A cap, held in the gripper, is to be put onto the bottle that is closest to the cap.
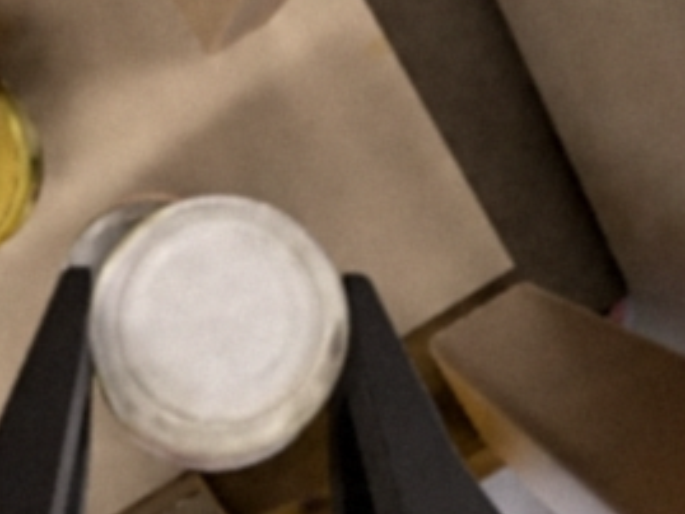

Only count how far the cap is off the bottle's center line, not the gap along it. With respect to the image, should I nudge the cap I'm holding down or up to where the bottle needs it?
up

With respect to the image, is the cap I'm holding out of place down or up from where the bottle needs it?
down

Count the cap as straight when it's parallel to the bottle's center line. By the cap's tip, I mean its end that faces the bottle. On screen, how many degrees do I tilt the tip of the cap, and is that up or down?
23°, up

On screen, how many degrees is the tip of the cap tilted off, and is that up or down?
23°, down

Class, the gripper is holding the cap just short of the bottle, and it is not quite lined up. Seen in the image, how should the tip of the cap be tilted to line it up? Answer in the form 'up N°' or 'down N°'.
up 23°

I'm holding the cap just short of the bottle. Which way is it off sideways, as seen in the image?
Right.
